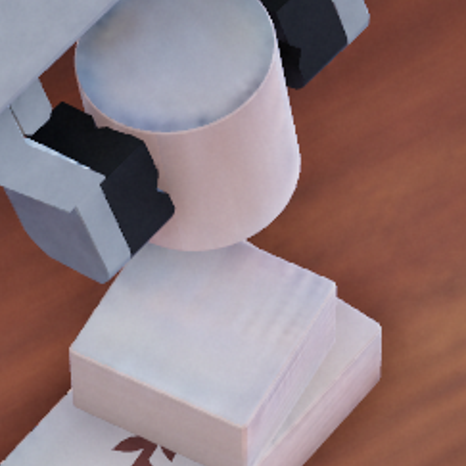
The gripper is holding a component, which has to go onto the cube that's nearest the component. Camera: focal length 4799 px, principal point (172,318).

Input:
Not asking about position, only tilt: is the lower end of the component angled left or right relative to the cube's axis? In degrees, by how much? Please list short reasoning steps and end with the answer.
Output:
Lower end at (202,171)
20 mm back along its center line: (184,90)
If it were straight, that would be at (200,88)
The difference has a component of 16.8 px left
At about 6.97 px/mm, that's 16.8 / 6.97 = 2.4 mm
Its tail end leans asin(2.4 / 20) = 7° that way, so its lower end points right
Answer: Right, 7°
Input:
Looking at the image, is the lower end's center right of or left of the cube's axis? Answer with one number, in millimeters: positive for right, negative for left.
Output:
0.4
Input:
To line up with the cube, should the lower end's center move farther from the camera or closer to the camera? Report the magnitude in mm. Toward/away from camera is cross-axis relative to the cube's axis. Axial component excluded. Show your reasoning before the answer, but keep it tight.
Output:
Lower end at (202,171), cube at (203,315)
Gap along the axis ≈ 14.4 mm
Pushed straight on, it lands at (203,228)
Its miss has a component of 87.3 px farther from the camera
Scale that way ≈ 5.52 px/mm
Offset = 87.3 / 5.52 = 15.8 mm
Answer: Closer, 15.8 mm
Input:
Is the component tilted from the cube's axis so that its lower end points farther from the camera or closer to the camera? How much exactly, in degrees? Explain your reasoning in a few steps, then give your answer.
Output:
Lower end at (202,171)
20 mm back along its center line: (184,90)
If it were straight, that would be at (200,88)
The difference has a component of 1.1 px closer to the camera
At about 5.56 px/mm, that's 1.1 / 5.56 = 0.2 mm
Its tail end leans asin(0.2 / 20) = 1° that way, so its lower end points farther from the camera
Answer: Farther, 1°
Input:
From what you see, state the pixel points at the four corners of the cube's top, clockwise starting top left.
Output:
(162,204), (340,281), (244,430), (65,349)
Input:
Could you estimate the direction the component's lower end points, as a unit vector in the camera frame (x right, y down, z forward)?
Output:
[0.14, 0.55, 0.82]
